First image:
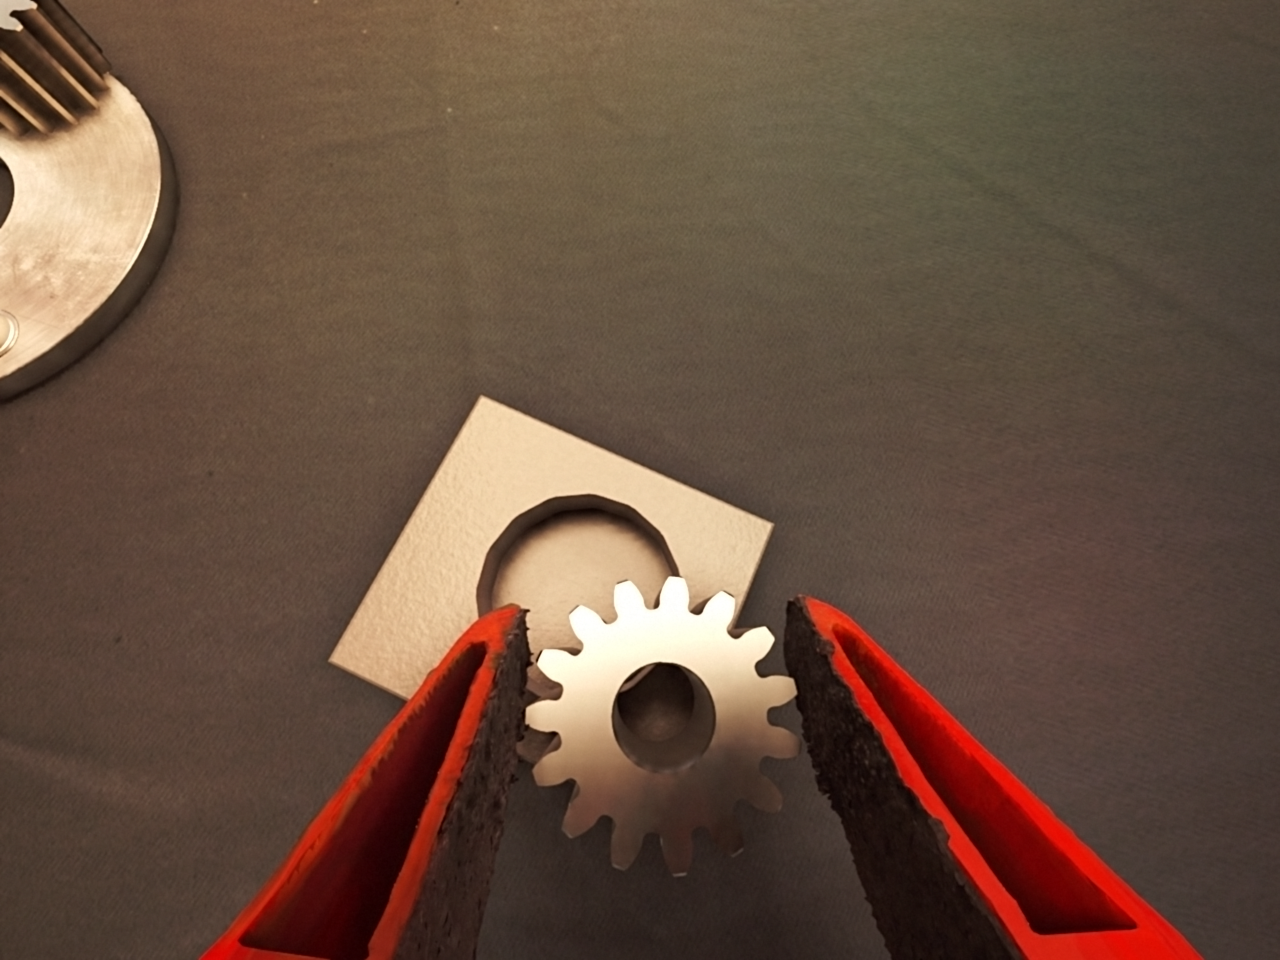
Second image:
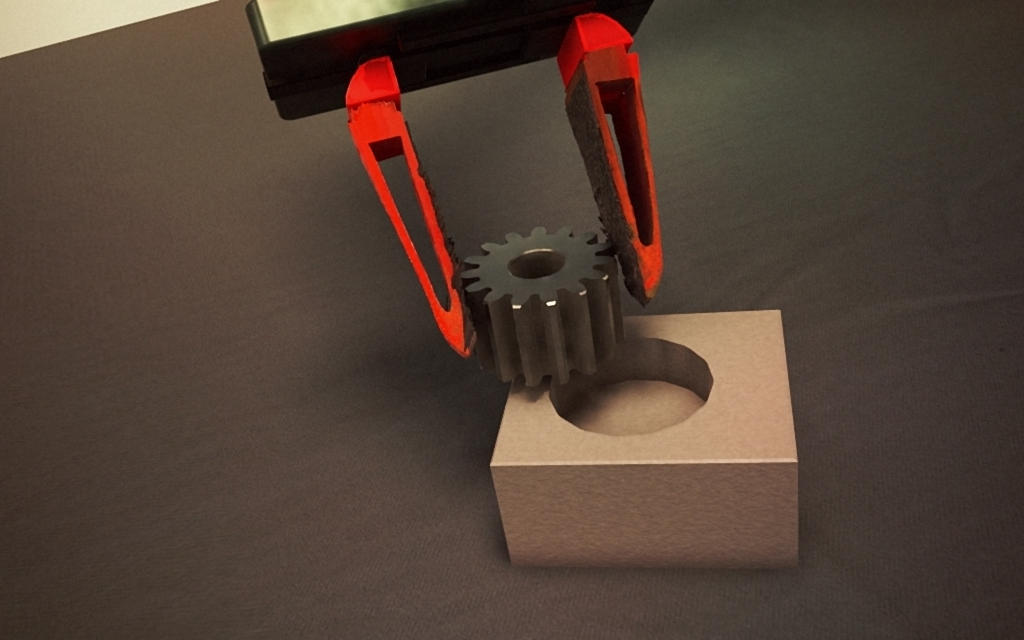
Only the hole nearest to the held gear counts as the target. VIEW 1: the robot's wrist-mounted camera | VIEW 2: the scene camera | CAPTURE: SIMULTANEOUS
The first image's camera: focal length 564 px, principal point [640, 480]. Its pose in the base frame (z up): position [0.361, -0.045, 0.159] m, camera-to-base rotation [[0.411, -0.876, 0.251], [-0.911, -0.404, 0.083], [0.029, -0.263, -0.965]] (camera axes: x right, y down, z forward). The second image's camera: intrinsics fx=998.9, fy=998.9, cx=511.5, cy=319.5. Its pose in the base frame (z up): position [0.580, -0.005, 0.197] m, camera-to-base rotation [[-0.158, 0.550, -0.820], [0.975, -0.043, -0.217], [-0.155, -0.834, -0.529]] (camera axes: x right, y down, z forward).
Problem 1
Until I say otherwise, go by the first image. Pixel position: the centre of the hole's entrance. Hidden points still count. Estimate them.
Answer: [579, 593]
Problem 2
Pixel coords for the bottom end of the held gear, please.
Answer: [655, 698]
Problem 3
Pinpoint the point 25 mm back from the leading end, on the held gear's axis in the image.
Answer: [663, 715]
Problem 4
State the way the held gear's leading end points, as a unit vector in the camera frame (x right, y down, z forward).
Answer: [-0.02, 0.27, 0.96]
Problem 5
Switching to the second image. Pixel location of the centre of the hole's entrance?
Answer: [629, 383]
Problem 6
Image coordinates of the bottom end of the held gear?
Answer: [548, 341]
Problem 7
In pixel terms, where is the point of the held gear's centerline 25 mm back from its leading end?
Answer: [536, 264]
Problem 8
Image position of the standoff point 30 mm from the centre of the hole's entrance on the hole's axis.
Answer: [619, 288]
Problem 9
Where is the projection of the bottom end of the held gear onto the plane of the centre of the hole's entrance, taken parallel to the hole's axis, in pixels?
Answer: [551, 359]
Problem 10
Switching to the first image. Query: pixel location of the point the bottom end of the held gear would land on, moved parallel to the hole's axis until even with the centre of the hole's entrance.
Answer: [653, 694]
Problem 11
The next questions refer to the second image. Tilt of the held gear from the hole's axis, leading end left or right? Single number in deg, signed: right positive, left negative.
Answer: 0
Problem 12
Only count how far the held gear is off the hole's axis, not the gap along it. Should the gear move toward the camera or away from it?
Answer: toward
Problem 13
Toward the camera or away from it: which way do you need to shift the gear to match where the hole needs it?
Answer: Toward
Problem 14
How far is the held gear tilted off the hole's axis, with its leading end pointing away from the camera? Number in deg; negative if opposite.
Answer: 0
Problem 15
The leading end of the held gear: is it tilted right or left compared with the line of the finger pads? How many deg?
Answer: 0°
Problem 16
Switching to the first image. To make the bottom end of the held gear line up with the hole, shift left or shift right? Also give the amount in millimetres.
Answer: left, 15.8 mm
